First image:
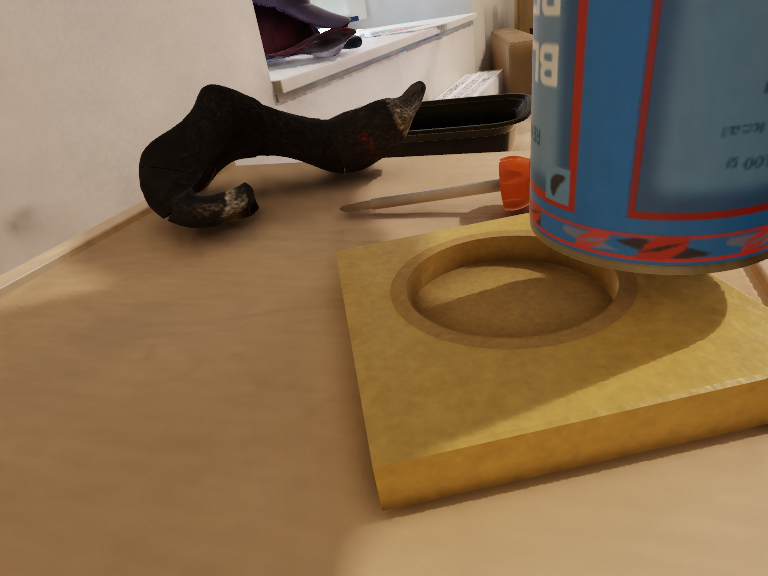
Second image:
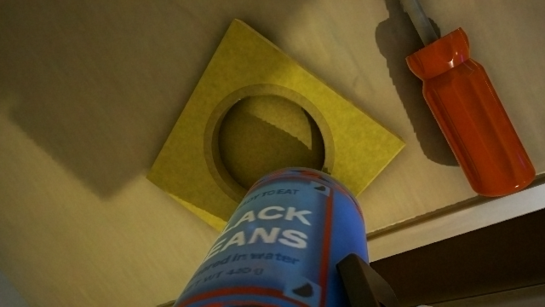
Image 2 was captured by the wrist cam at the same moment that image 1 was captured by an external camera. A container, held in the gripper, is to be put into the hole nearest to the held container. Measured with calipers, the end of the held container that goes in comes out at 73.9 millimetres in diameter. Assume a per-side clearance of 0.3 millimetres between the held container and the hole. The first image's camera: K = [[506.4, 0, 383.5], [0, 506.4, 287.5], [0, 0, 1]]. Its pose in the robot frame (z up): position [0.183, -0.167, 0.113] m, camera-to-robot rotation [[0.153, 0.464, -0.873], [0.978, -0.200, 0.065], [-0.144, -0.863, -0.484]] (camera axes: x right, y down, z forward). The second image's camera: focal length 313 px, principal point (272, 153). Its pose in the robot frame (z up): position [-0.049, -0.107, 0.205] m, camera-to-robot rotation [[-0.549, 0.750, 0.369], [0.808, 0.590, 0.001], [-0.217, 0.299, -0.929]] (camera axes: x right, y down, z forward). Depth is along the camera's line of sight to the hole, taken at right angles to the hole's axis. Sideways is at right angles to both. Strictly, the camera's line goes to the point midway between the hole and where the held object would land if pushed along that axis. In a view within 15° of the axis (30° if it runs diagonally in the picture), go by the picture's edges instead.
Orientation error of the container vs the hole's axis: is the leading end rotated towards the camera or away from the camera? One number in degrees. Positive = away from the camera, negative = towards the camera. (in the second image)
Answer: -1
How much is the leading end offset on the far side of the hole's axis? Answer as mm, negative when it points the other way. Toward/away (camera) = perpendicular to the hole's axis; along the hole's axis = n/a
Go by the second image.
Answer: 24.3
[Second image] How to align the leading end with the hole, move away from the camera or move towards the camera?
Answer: Towards
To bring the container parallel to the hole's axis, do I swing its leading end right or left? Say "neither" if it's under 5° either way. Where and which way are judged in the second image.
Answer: neither
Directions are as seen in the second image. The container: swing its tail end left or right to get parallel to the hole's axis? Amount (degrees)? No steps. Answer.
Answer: 1° left
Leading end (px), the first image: (647, 220)
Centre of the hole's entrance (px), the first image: (506, 278)
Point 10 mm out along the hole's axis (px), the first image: (506, 253)
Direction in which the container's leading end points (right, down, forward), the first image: [0.13, 0.86, 0.50]
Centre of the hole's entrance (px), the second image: (266, 152)
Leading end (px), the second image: (300, 224)
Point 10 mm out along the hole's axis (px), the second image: (262, 157)
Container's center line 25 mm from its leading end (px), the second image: (294, 249)
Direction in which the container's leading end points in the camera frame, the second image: [0.21, -0.32, 0.92]
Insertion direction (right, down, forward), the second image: [0.22, -0.30, 0.93]
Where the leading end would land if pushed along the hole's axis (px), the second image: (304, 208)
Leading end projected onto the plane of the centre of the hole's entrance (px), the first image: (641, 274)
